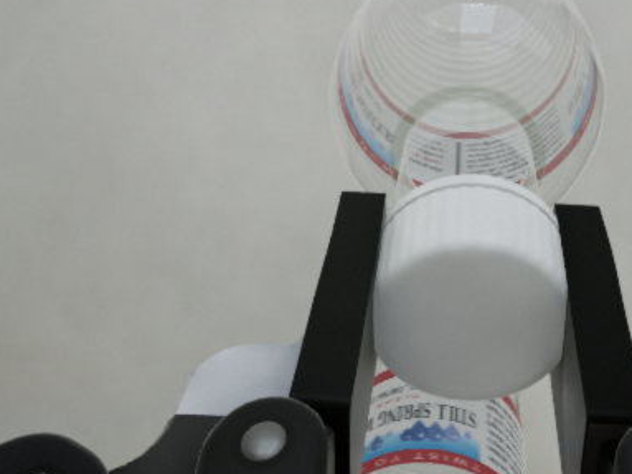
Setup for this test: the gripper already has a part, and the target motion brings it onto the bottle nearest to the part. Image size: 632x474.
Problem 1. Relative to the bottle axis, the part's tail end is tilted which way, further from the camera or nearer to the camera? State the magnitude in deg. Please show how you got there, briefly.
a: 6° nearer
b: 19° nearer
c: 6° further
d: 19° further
If it were straight, the part would be seen about 33° from end-on
It's seen about 39° from end-on
Its tail end leans 39 - 33 = 6° further from the camera, so its leading end points nearer to the camera
Answer: c

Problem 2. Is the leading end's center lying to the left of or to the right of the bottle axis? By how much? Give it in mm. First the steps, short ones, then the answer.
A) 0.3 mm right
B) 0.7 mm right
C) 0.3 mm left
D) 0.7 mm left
Leading end at (470, 253), bottle at (467, 161)
Gap along the axis ≈ 29.8 mm
Pushed straight on, it lands at (470, 161)
Its miss has a component of 3.5 px to the right
Scale that way ≈ 5.32 px/mm
Offset = 3.5 / 5.32 = 0.7 mm
Answer: B
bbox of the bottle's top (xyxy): [389, 87, 545, 229]
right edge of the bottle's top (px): (546, 161)
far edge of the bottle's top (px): (466, 231)
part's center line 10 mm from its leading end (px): (470, 302)
